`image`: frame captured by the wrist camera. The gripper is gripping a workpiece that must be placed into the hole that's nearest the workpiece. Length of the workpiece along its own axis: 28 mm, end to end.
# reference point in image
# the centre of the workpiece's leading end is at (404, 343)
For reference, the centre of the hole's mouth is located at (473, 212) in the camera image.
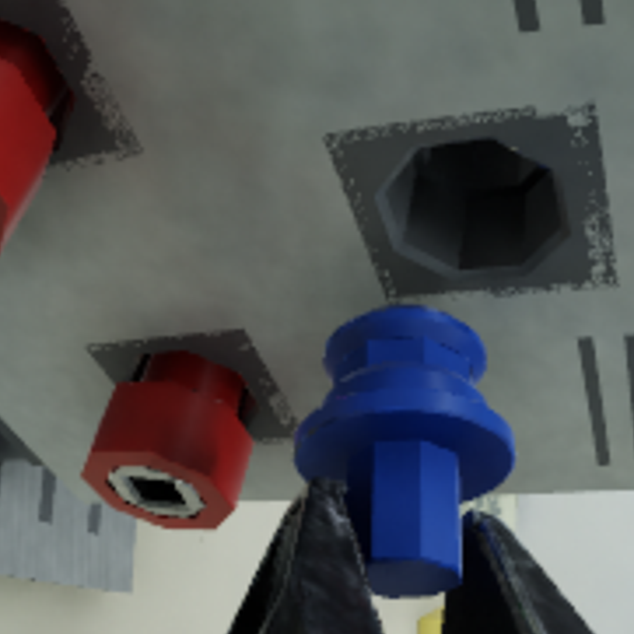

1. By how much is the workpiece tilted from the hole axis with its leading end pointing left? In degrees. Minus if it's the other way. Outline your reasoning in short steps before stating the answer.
Leading end at (404, 343)
20 mm back along its center line: (404, 506)
If it were straight, that would be at (379, 497)
The difference has a component of 25.5 px right
At about 10.02 px/mm, that's 25.5 / 10.02 = 2.5 mm
Its tail end leans asin(2.5 / 20) = 7° that way, so its leading end points left
Answer: +7
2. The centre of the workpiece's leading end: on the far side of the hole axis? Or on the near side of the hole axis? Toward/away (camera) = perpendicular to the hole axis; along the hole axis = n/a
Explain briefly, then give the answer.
Leading end at (404, 343), hole at (473, 212)
Gap along the axis ≈ 11.0 mm
Pushed straight in, it lands at (416, 273)
Its miss has a component of 69.3 px to the far side
Scale that way ≈ 6.23 px/mm
Offset = 69.3 / 6.23 = 11.1 mm
Answer: far side
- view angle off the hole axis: 41 degrees
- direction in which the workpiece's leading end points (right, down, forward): [-0.02, -0.85, 0.52]
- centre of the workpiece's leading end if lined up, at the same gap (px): (465, 282)
